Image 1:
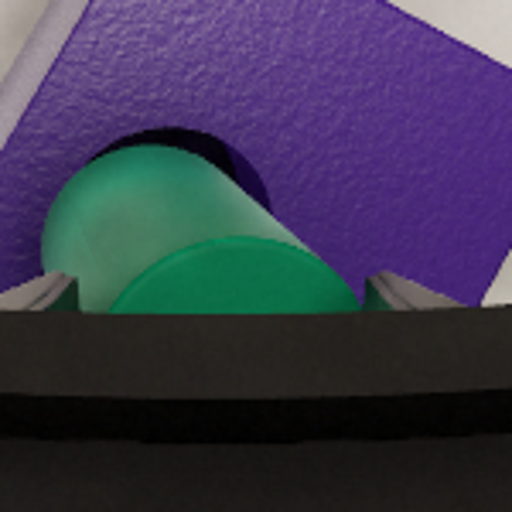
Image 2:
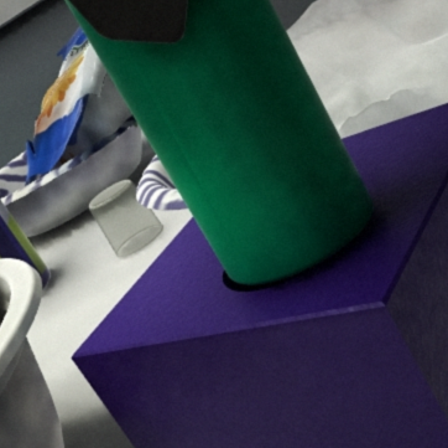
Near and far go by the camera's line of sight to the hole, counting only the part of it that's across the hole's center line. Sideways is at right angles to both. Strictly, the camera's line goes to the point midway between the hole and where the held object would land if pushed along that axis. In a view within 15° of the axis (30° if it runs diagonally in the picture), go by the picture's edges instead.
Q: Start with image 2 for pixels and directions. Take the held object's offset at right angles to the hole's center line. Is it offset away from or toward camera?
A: Toward
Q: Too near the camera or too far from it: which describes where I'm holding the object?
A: Too near the camera.
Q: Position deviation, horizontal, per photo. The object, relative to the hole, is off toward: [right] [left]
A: Right
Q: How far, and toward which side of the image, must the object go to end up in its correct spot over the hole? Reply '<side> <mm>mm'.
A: left 1.4mm
